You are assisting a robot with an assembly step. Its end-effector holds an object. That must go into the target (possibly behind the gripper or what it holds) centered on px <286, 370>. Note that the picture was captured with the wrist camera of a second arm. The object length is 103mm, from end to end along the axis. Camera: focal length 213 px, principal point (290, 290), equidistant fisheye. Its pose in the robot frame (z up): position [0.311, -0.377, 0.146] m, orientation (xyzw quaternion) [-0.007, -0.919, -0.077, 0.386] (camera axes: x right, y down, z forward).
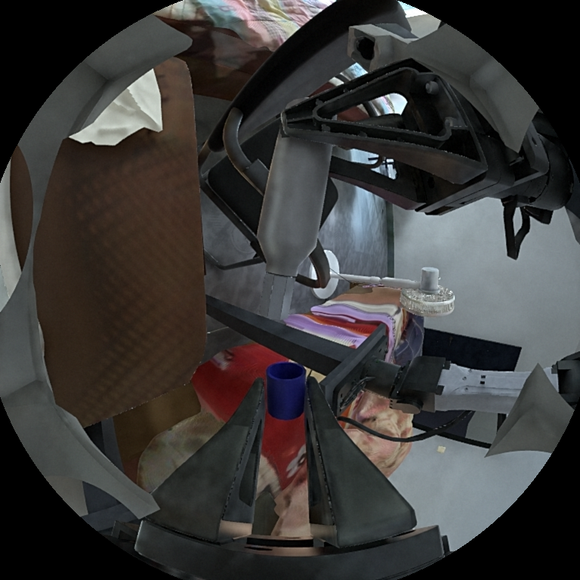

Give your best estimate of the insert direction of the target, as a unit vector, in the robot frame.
[0.00, 1.00, 0.04]

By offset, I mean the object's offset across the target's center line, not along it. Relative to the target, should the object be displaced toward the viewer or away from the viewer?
Toward the viewer

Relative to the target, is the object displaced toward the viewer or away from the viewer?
Away from the viewer

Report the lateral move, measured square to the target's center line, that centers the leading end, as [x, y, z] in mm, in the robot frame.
[1.5, -0.4, 10.1]

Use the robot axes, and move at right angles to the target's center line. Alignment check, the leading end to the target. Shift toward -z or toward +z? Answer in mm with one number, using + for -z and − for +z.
-10.1

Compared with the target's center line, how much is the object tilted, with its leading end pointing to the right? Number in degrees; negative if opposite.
-9

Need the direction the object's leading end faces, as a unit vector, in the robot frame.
[0.08, 0.99, -0.10]

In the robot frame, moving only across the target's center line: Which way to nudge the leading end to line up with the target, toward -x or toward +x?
+x

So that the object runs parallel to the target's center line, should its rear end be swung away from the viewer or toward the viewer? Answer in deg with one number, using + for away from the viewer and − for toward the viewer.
3

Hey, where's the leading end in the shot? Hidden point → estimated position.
(273, 314)

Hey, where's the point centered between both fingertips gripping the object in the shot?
(287, 141)

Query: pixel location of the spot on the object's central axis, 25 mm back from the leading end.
(283, 259)

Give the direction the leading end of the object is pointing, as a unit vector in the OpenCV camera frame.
[-0.18, 0.97, 0.16]

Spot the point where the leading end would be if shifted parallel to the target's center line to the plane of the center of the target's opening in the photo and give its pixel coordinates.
(273, 362)

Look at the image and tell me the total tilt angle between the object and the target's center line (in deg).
9°
